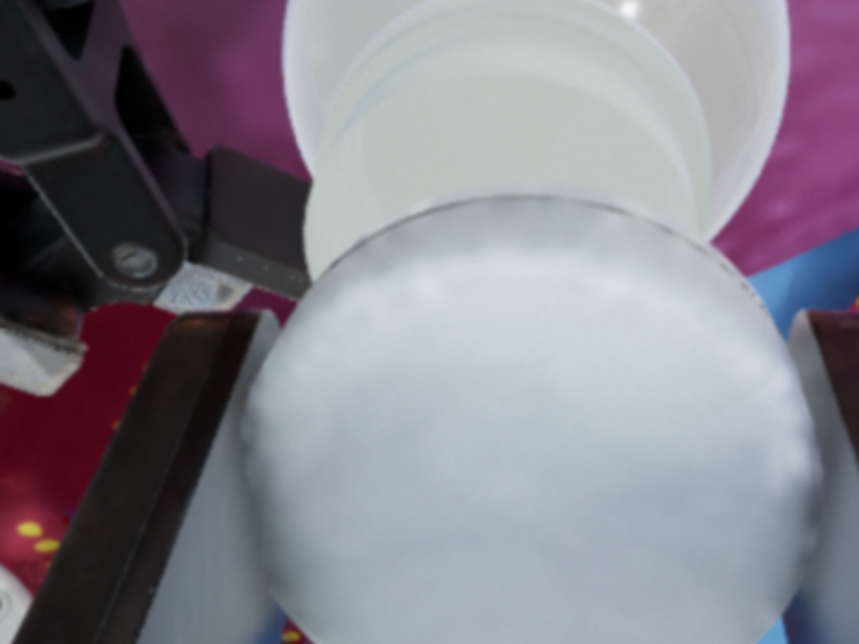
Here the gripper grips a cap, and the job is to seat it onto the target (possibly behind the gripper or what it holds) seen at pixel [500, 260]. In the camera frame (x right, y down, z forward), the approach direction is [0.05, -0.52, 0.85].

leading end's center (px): (533, 422)
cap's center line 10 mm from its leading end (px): (525, 507)
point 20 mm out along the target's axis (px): (477, 410)
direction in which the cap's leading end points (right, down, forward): [0.05, -0.41, 0.91]
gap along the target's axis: 15.8 mm
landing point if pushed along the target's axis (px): (542, 305)
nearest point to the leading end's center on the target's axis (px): (483, 373)
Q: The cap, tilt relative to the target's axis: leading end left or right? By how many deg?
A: 1° right
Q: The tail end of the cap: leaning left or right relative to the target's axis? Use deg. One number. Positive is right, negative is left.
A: -1
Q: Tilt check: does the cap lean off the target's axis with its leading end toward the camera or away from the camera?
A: away
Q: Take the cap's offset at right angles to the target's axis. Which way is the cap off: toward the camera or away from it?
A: Away from the camera, 4.2 mm.
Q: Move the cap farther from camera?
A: No
